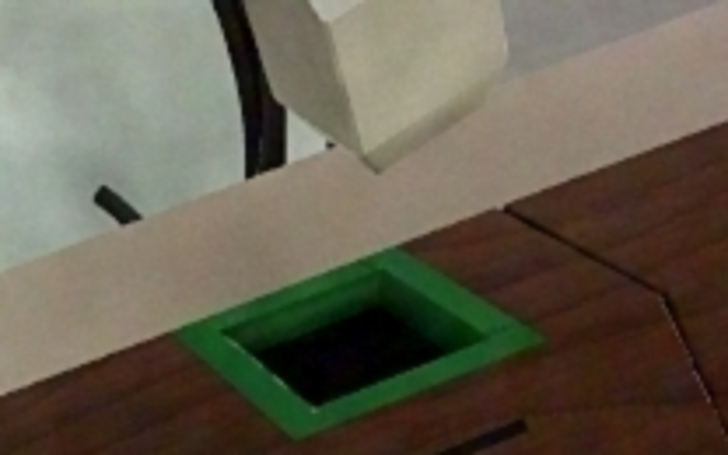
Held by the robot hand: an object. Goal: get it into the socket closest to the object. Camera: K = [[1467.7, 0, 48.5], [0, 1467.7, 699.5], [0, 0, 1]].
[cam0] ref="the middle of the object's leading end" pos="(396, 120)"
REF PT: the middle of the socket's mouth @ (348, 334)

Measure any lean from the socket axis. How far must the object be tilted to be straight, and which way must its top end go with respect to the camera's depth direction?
12 degrees, top end away from the camera
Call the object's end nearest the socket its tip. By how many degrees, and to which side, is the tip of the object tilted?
10° to the right
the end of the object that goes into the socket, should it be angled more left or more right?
left
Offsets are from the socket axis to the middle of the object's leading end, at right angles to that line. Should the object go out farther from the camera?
No
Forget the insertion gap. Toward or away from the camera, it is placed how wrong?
Too far away from the camera
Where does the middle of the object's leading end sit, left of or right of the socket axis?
right
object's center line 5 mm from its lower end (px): (381, 58)
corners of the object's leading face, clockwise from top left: (301, 134), (416, 57), (498, 105), (376, 186)
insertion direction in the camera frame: [0.19, 0.73, 0.65]
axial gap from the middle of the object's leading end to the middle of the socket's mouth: 15.6 mm
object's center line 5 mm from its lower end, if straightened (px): (394, 48)
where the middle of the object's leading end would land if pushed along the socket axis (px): (404, 318)
